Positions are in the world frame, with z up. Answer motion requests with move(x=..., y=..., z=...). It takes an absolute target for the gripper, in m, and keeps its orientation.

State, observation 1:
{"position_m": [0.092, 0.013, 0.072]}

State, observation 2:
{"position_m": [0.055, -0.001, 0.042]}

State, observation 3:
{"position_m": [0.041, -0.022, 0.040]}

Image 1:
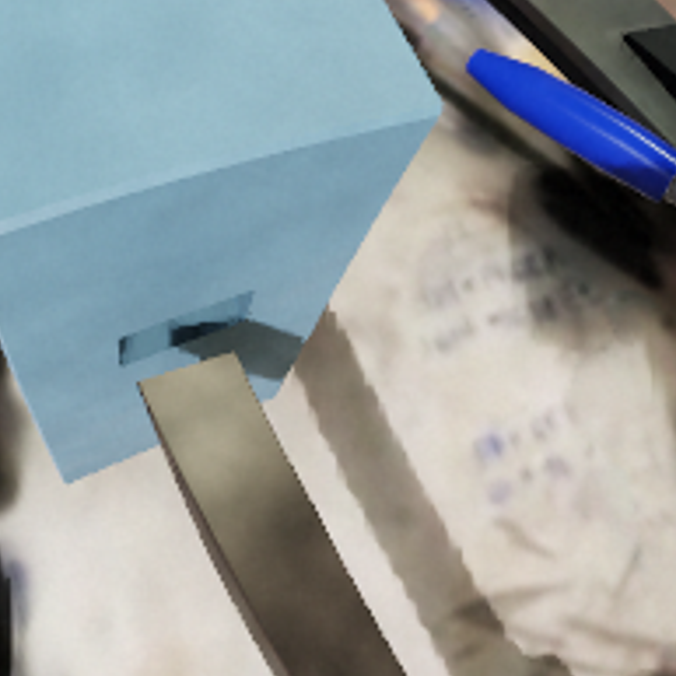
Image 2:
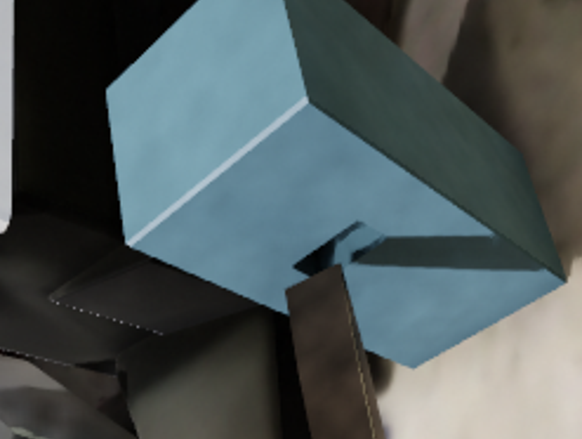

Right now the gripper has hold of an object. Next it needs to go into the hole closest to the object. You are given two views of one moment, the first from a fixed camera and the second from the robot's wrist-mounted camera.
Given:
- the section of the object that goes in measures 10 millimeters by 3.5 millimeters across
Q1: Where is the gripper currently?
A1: [0.041, -0.022, 0.040]
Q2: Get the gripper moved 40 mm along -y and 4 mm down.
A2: move(x=0.041, y=-0.062, z=0.036)
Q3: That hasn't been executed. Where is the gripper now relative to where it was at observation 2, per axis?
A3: [-0.014, -0.021, -0.002]
